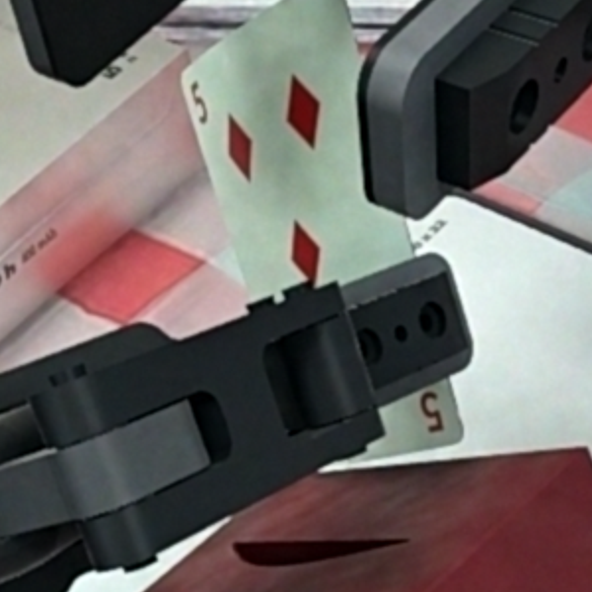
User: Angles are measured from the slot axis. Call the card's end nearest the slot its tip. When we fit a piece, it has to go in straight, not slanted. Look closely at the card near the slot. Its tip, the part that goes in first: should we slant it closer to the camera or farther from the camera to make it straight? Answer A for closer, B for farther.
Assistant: B
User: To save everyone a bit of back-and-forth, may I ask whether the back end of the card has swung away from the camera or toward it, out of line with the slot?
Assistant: Away
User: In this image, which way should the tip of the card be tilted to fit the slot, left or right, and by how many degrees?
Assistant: Right, 11.8 degrees
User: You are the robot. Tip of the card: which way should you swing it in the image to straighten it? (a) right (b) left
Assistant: a
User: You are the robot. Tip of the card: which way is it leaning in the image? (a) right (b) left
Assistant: b
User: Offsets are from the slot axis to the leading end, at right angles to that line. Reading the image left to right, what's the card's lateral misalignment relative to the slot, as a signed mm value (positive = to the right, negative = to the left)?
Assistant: +22.5 mm
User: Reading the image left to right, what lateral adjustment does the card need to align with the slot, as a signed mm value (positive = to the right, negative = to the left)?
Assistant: -22.5 mm
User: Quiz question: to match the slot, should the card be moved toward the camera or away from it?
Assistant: Toward it
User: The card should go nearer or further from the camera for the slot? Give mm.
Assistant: Nearer, 17.8 mm.
